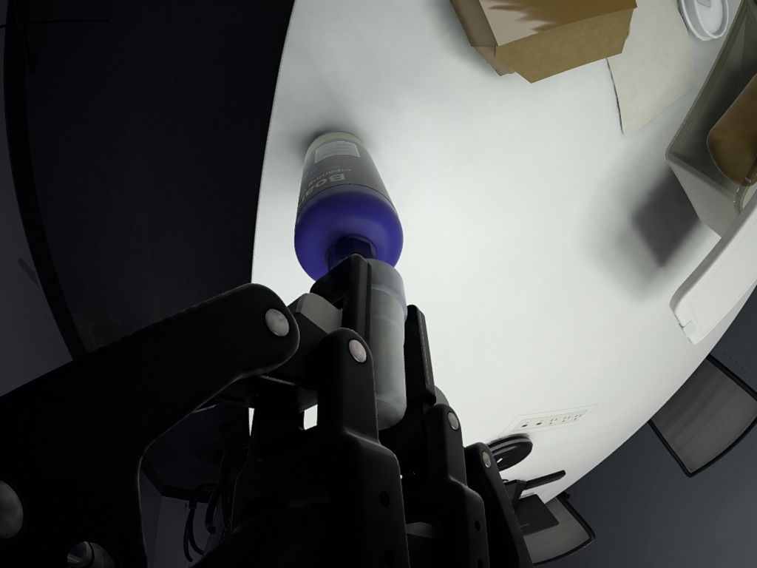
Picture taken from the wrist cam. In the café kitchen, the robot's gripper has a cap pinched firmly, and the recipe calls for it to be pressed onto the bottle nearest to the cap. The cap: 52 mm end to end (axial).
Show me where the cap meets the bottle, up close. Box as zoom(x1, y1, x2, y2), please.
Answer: zoom(250, 200, 410, 360)
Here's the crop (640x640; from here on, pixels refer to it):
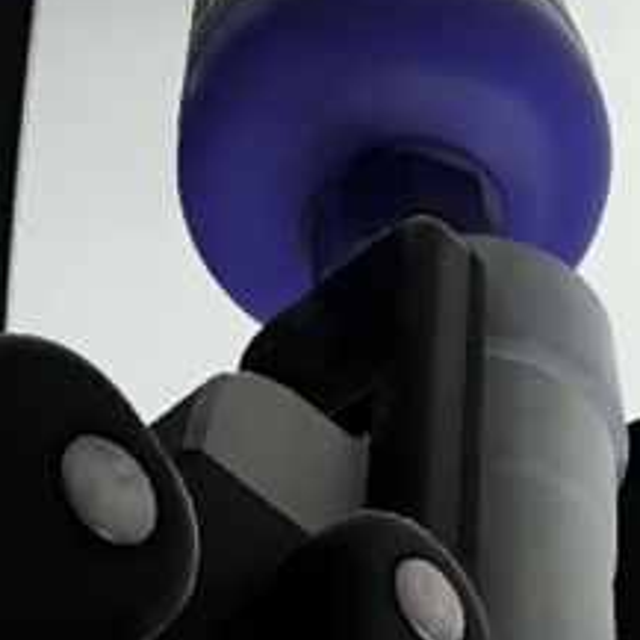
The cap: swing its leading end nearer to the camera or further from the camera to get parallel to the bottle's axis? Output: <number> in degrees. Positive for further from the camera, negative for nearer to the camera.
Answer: -1
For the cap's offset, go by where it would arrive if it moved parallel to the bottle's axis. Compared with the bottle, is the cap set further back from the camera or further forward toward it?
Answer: Further forward
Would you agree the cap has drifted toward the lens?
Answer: Yes
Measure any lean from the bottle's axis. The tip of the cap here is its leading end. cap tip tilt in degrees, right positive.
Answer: 7
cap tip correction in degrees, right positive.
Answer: -7
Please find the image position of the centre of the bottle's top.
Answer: (415, 292)
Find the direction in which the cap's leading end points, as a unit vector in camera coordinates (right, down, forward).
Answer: [-0.02, -0.59, 0.80]
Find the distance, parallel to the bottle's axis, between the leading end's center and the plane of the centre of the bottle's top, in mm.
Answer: 15.5 mm
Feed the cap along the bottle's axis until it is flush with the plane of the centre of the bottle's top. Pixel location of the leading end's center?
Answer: (452, 255)
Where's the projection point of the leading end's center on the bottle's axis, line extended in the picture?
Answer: (430, 391)
